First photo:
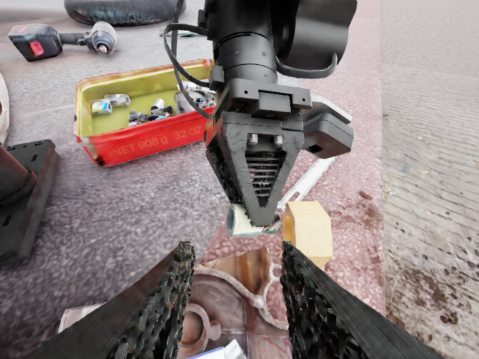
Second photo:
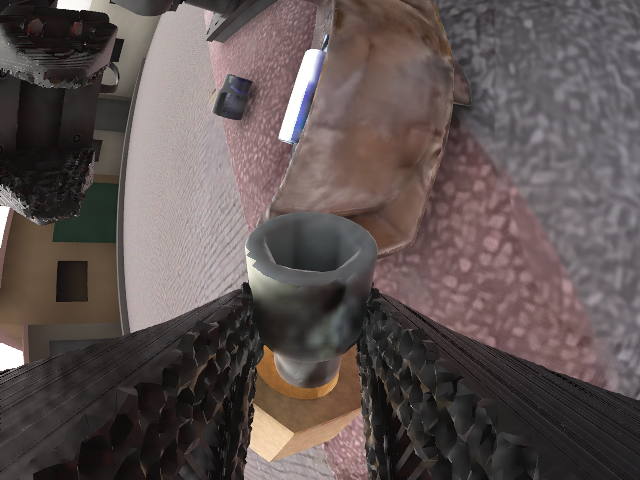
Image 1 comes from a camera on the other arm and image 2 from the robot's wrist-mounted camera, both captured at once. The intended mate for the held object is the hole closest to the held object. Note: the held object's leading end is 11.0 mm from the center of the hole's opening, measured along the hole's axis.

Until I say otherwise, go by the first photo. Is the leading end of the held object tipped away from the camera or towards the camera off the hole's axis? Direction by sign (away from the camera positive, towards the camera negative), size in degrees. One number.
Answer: 20
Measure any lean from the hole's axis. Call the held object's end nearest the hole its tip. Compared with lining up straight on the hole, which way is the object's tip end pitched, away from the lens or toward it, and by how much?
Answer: Away from the lens, 20°
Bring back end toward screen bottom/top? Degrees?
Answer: Toward screen bottom, 4°
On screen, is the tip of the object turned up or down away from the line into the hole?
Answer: down
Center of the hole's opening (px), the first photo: (288, 233)
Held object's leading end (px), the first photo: (275, 223)
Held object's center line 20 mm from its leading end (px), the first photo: (255, 221)
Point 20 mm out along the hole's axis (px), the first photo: (265, 234)
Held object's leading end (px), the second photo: (307, 361)
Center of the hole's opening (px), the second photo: (297, 360)
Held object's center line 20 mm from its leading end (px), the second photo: (309, 317)
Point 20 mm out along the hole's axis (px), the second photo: (318, 321)
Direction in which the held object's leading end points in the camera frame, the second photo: [-0.05, 0.85, 0.53]
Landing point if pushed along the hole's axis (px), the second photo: (295, 381)
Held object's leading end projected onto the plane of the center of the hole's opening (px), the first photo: (288, 223)
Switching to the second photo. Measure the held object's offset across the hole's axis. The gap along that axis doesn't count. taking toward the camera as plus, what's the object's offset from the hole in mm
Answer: +8.4 mm
